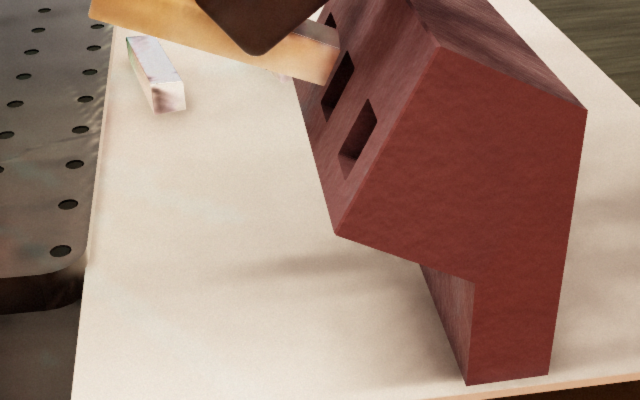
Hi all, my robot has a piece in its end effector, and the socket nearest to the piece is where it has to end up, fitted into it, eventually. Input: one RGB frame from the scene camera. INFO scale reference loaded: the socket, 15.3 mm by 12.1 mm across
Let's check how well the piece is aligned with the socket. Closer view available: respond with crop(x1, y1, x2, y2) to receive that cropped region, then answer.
crop(110, 0, 390, 280)
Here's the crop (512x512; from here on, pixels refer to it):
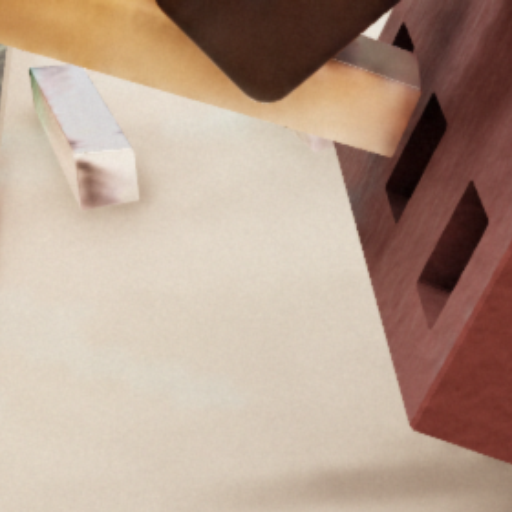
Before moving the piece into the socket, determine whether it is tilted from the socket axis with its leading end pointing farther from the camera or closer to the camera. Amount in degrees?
closer, 2 deg
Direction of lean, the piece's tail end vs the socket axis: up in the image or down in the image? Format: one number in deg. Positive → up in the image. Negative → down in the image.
-5
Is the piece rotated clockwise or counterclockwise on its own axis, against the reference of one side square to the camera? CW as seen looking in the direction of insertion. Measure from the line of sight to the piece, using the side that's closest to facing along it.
clockwise
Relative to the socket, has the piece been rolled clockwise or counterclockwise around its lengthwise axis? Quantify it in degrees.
clockwise, 13 deg
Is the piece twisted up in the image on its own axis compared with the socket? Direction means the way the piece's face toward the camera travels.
no
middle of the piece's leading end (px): (406, 106)
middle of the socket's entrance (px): (415, 157)
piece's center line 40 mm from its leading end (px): (111, 13)
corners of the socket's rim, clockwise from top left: (433, 90), (448, 124), (396, 225), (384, 187)
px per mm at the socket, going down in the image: 7.6
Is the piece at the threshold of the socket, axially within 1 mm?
no
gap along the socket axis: 3.3 mm
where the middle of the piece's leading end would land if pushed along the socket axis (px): (428, 115)
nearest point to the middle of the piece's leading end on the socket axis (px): (393, 148)
